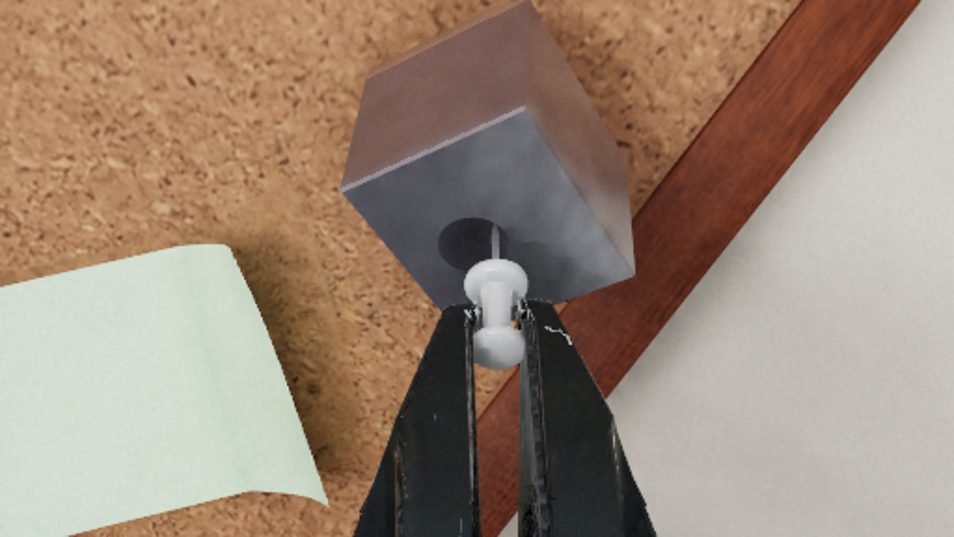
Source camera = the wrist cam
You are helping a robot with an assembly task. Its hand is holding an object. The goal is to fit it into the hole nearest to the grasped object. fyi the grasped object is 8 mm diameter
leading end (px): (494, 222)
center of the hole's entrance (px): (474, 245)
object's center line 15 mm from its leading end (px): (496, 301)
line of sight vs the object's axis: 40 degrees
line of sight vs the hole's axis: 42 degrees
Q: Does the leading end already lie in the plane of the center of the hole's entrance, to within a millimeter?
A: yes
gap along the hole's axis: 0.0 cm
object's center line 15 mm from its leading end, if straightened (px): (489, 301)
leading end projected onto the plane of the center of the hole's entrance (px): (494, 222)
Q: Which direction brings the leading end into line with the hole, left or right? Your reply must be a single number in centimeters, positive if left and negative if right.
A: +0.3
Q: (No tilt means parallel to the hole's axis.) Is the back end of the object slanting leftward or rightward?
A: It slants rightward.
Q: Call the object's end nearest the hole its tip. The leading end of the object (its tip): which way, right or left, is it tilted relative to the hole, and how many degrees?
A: Left, 3°
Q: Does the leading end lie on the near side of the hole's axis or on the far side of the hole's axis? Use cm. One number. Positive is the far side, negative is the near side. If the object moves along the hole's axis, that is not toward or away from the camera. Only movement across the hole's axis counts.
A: -0.4
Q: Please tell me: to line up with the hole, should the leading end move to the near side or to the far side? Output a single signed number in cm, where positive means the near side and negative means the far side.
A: -0.4
